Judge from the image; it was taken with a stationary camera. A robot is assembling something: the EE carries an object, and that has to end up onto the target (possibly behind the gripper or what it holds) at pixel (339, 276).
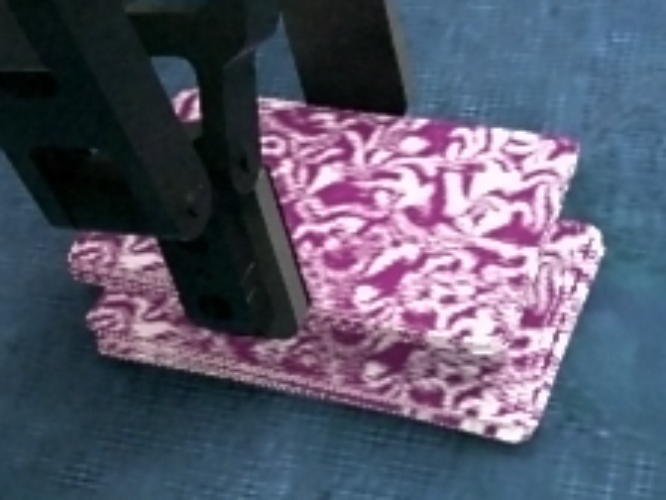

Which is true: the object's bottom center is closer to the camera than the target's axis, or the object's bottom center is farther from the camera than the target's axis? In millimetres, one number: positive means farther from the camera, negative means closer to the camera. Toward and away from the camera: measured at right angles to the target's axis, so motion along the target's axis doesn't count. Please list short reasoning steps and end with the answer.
Bottom at (324, 218), target at (339, 276)
Gap along the axis ≈ 11.2 mm
Pushed straight on, it lands at (327, 259)
Its miss has a component of 18.4 px farther from the camera
Scale that way ≈ 3.37 px/mm
Offset = 18.4 / 3.37 = 5.5 mm
Answer: 5.5

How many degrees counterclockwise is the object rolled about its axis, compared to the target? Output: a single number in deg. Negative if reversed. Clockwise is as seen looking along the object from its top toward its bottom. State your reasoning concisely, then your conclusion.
Across its bottom, its midline runs from (127, 189) to (546, 251)
Matched to the target, that would run from (128, 187) to (545, 252)
So it's rolled about 1° counterclockwise
Answer: 1

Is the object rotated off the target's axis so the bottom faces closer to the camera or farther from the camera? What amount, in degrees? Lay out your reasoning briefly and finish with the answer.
If it were straight, the object would be seen about 49° from end-on
It's seen about 49° from end-on
Its top leans 49 - 49 = 0°
Answer: 0°

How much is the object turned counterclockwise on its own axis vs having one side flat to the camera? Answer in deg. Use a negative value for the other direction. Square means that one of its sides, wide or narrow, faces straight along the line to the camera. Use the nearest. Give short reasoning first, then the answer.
Across its bottom, its midline runs from (127, 189) to (546, 251)
Square to the camera, that would run from (108, 248) to (548, 187)
So it's rolled about 24° clockwise
Answer: -24

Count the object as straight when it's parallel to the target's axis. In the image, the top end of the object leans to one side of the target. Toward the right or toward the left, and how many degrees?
Toward the left, 2°

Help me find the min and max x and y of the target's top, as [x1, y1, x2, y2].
[80, 154, 600, 429]

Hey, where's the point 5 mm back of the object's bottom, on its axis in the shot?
(321, 199)

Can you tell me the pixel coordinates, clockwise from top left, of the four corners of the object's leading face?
(180, 105), (581, 154), (506, 360), (68, 282)

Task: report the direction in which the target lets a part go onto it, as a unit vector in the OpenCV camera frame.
[0.16, 0.71, 0.68]

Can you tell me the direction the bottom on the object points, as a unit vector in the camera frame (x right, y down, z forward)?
[0.19, 0.71, 0.68]

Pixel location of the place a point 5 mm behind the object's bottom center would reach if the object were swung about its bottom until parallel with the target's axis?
(322, 199)

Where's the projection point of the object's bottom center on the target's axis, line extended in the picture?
(336, 235)
